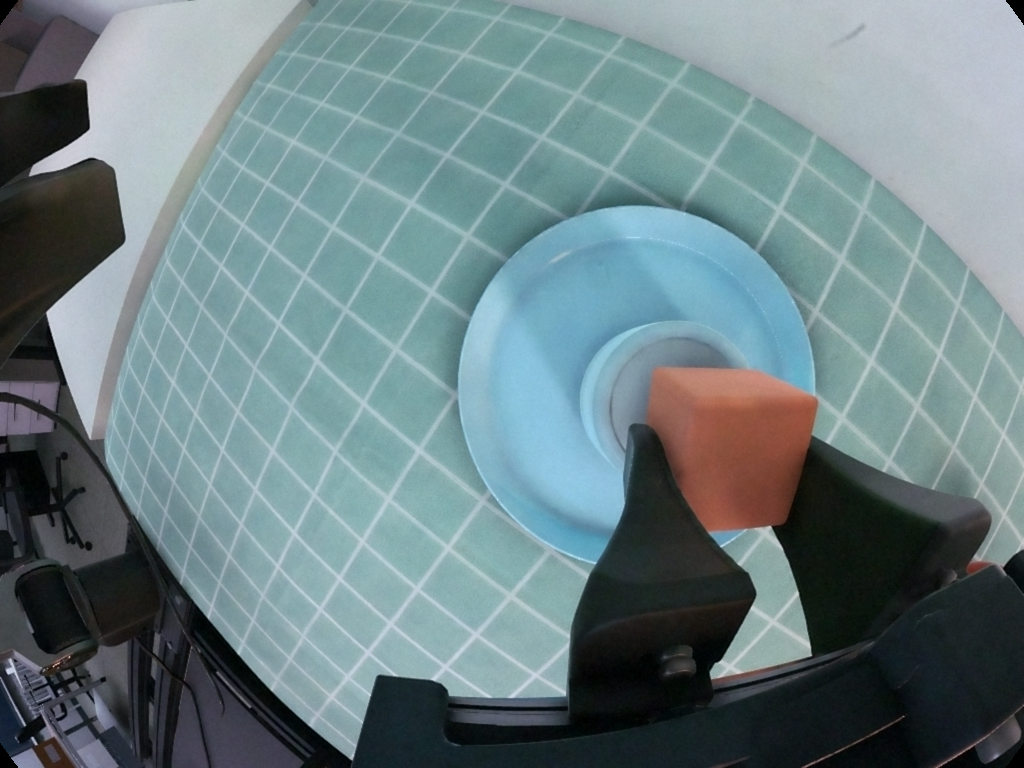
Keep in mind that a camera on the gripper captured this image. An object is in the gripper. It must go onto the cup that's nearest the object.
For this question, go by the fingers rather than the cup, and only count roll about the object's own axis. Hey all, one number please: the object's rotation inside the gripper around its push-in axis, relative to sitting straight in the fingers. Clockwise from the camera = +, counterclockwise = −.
5°
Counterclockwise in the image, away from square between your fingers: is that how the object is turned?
No
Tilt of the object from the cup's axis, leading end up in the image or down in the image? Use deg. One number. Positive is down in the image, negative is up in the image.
-14
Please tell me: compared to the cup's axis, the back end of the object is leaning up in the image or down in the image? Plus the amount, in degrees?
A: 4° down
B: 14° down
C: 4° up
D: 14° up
B
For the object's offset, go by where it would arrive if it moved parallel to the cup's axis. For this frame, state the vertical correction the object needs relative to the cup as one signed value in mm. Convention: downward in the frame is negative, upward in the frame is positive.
+5 mm
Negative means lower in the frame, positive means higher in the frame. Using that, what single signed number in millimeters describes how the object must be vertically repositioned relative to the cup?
+5 mm
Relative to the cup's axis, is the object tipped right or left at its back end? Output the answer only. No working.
Right
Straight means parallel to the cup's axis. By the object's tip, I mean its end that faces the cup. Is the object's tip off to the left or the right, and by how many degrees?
The left, 9°
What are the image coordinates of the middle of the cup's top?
(678, 408)
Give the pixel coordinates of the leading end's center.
(700, 425)
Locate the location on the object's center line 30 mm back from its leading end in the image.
(741, 466)
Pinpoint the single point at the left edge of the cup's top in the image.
(593, 407)
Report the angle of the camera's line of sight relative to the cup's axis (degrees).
9°
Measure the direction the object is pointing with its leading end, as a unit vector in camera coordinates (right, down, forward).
[0.06, -0.24, 0.97]
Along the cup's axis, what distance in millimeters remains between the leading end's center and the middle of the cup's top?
Can't tell exactly from nearly end-on: roughly 3 to 18 mm. A look from the side would help.
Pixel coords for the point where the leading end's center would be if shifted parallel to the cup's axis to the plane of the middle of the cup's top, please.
(693, 422)
